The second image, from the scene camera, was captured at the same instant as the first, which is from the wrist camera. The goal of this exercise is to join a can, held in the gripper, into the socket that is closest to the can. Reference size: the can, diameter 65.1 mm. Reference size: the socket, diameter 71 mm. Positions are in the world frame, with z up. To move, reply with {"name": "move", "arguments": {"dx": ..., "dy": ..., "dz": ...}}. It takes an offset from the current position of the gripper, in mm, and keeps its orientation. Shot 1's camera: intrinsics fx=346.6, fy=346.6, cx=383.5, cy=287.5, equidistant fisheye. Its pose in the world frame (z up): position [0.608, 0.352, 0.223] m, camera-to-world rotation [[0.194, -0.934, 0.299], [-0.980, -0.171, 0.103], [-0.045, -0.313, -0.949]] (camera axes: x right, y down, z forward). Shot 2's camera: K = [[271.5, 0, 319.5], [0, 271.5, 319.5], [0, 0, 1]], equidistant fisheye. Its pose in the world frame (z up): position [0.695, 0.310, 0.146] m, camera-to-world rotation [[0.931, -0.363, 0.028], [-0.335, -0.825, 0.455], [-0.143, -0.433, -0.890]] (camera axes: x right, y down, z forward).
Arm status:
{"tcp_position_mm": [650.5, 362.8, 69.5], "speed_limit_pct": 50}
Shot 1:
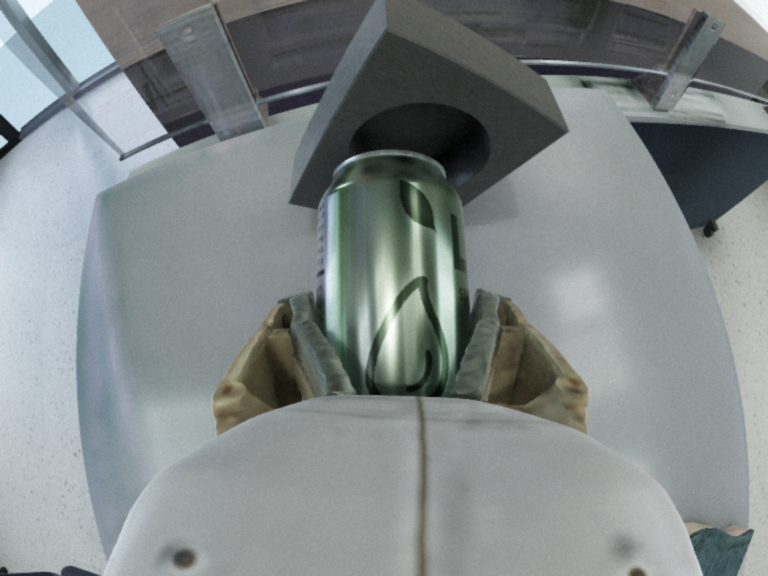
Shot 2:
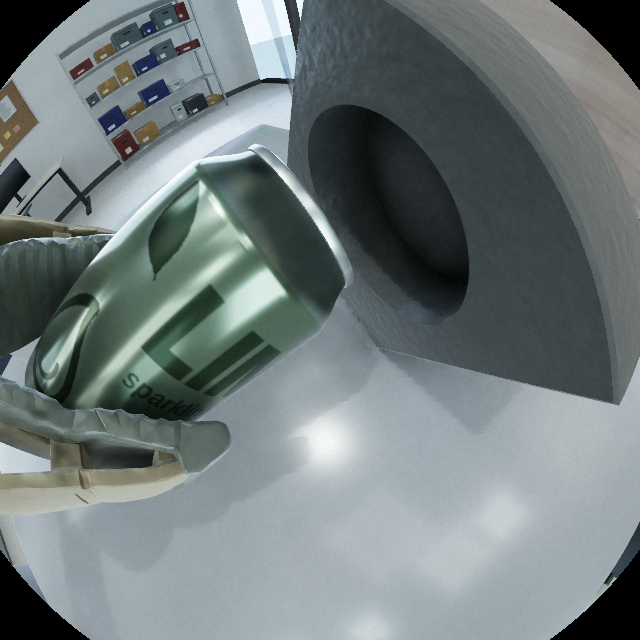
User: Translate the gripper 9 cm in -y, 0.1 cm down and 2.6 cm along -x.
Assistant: {"name": "move", "arguments": {"dx": -26.0, "dy": -90.0, "dz": -1.0}}
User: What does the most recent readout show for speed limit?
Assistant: 50%
